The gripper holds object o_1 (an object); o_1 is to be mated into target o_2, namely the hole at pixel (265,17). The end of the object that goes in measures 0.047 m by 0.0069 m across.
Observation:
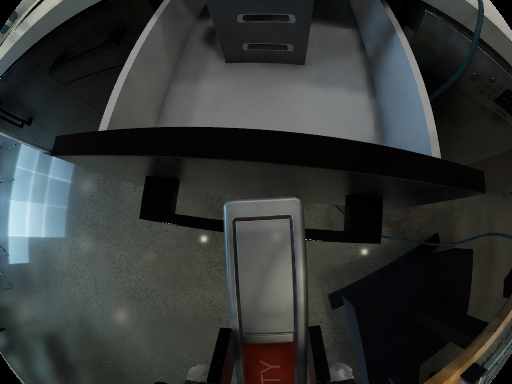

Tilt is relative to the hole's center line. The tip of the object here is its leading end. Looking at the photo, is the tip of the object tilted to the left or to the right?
To the left.

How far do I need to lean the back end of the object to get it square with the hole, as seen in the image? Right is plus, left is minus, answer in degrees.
-8°

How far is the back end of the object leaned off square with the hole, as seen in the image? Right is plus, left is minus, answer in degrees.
8°

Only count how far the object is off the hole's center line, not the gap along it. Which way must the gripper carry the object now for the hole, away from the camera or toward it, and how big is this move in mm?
Away from the camera, 17 mm.

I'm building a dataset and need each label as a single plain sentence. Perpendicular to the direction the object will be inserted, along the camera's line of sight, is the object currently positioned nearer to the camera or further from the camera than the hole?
It is positioned nearer to the camera.

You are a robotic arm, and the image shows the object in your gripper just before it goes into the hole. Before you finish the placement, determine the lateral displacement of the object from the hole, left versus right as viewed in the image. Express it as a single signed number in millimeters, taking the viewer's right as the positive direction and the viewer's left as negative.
+11 mm

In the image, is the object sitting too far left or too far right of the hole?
Right

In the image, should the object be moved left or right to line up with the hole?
Left

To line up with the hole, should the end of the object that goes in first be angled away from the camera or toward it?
toward

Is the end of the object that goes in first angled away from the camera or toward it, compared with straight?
away
